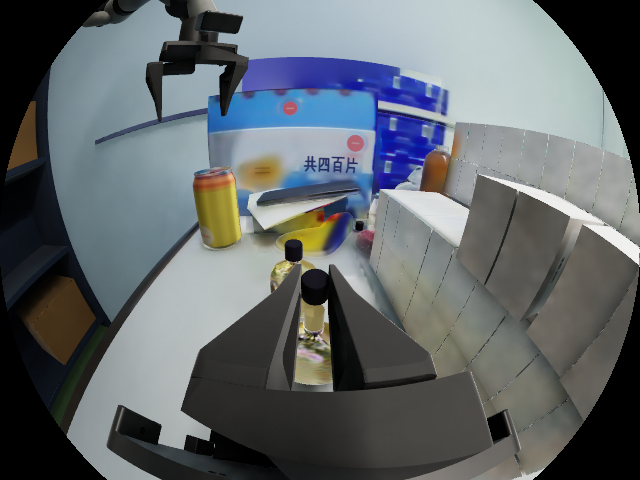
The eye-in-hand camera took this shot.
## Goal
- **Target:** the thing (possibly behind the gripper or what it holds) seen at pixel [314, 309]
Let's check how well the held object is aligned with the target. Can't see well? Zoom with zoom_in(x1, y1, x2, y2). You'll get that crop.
zoom_in(260, 240, 360, 340)
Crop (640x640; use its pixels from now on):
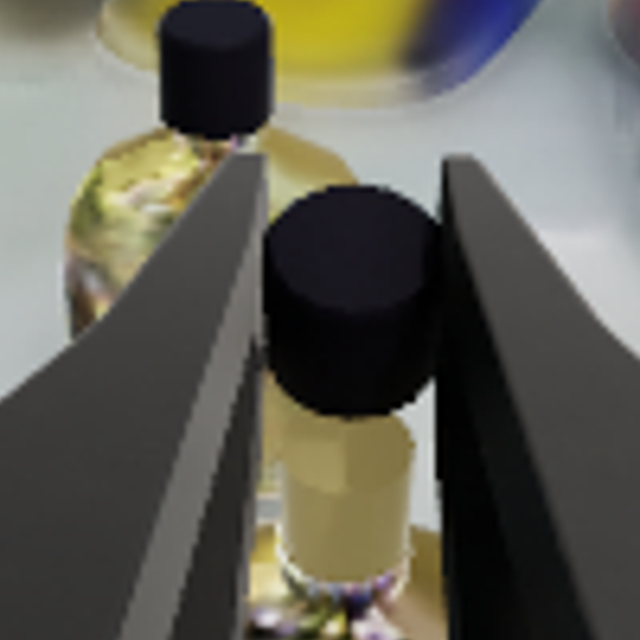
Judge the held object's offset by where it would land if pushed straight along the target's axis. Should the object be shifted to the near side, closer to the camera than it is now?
Yes
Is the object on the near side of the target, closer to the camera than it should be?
No
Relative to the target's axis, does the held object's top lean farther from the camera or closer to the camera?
Closer
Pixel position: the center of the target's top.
(347, 444)
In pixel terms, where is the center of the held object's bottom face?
(352, 350)
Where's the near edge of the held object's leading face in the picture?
(351, 424)
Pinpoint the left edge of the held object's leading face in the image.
(263, 347)
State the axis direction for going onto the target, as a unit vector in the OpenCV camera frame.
[-0.03, 0.89, 0.46]
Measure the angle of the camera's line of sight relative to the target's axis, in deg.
45 degrees
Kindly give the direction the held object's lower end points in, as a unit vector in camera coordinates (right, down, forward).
[-0.03, 0.77, 0.64]
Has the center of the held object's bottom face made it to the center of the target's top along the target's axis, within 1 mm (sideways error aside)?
No
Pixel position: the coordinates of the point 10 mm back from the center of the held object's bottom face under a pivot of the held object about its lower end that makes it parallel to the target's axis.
(354, 258)
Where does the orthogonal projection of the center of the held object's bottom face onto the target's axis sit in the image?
(347, 400)
